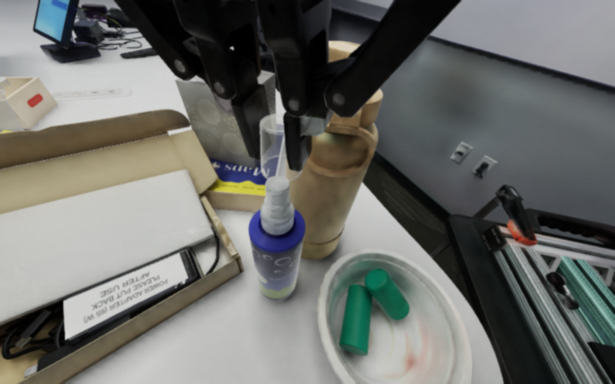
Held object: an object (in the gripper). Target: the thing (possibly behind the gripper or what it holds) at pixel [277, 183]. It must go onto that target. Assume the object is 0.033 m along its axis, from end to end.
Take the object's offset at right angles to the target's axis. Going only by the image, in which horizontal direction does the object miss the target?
Rightward
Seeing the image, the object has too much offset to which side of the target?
The right
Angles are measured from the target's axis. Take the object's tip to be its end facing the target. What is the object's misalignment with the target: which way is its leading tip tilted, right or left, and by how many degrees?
Right, 4 degrees
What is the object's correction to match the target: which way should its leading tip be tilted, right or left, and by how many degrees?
Left, 4 degrees
